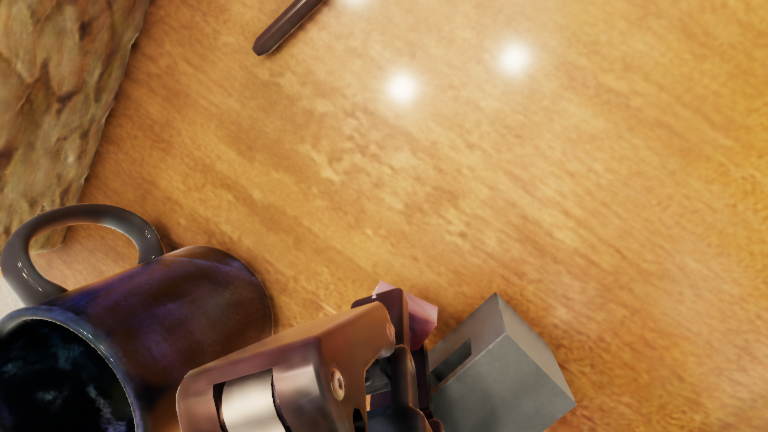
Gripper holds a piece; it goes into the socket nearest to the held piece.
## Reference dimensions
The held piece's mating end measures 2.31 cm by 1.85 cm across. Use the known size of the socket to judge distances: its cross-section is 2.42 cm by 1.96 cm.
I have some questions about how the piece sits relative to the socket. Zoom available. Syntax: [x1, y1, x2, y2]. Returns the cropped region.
[360, 292, 500, 432]
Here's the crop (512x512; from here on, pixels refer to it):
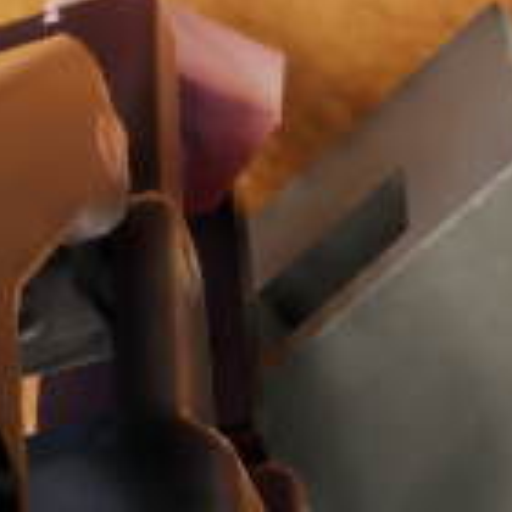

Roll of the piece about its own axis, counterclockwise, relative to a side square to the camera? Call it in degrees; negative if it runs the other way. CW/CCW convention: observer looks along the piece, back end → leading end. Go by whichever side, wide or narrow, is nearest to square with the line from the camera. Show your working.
Across its leading end, its midline runs from [171, 240] to [282, 85]
Square to the camera, that would run from [172, 254] to [278, 76]
So it's rolled about 23° clockwise
=> -23

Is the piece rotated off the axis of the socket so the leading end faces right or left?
right

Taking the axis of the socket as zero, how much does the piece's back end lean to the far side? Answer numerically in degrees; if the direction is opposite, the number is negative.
0
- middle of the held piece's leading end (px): [226, 164]
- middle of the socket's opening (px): [327, 264]
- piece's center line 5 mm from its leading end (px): [189, 140]
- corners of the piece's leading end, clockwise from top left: [284, 54], [280, 119], [164, 281], [177, 203]
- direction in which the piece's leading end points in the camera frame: [0.84, 0.54, -0.02]
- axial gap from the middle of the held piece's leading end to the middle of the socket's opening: 14.9 mm
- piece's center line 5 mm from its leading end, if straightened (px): [195, 132]
